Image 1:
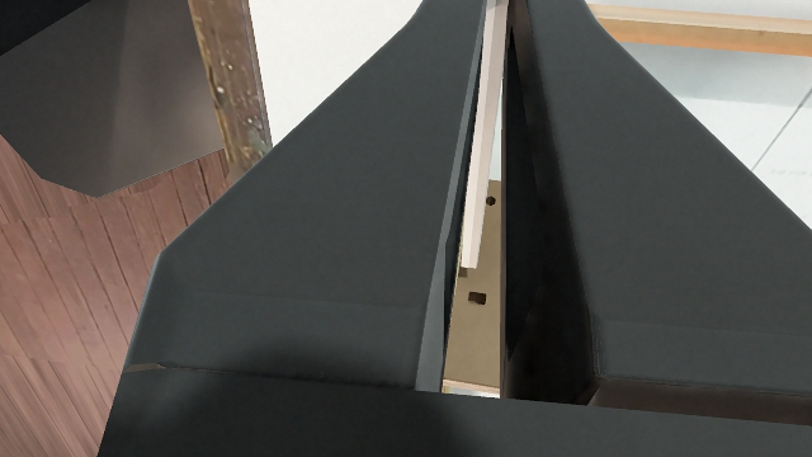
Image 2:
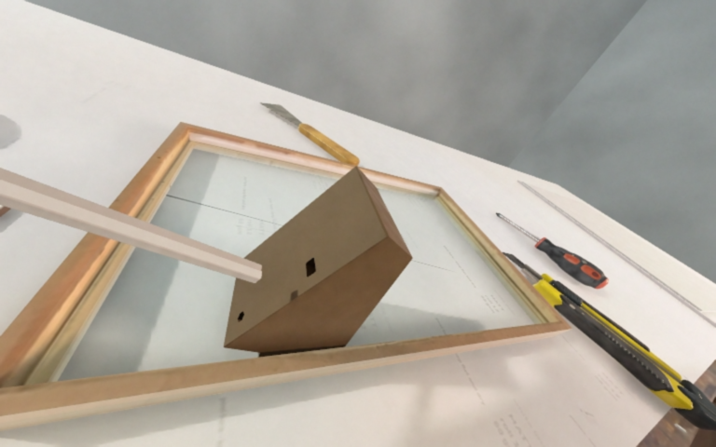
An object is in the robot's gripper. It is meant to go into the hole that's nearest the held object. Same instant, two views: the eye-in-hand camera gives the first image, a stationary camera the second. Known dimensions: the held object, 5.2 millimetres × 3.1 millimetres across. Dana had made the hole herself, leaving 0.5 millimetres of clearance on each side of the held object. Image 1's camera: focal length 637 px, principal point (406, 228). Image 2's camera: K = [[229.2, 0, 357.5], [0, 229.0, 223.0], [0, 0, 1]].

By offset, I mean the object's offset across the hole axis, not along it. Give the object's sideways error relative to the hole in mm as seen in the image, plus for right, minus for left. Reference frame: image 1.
-5 mm

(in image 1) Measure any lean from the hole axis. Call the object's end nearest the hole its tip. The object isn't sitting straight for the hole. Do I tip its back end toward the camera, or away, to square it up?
Toward

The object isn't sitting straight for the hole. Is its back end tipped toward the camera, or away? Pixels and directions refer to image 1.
Away

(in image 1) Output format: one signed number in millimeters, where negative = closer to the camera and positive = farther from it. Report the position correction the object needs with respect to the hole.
-7
